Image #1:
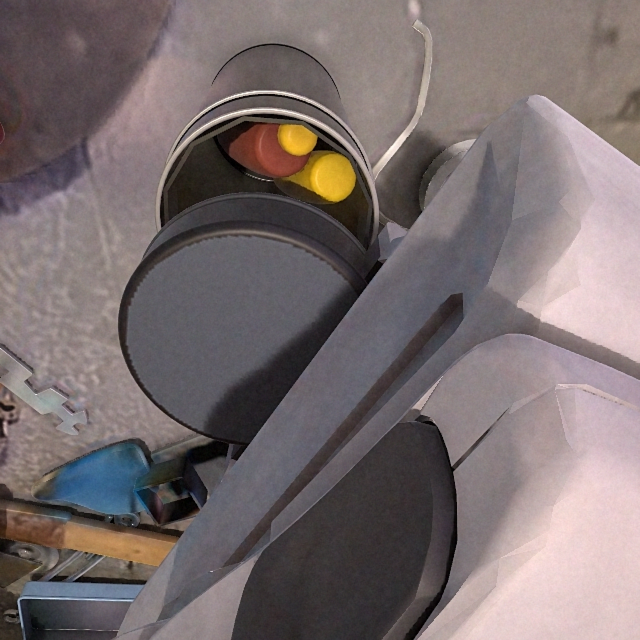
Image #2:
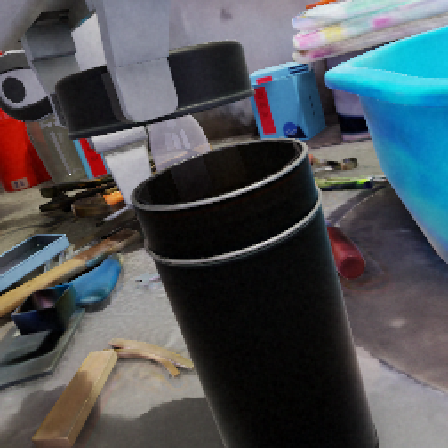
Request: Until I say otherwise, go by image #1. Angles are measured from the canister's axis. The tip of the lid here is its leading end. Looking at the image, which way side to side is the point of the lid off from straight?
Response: Right
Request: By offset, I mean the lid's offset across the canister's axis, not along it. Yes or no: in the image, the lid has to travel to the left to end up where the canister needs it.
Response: No
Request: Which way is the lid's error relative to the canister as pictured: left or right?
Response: Left
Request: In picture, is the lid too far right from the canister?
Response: No
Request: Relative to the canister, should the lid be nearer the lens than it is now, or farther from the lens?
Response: Nearer
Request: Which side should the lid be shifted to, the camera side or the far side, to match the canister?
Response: The camera side, 20.4 mm.
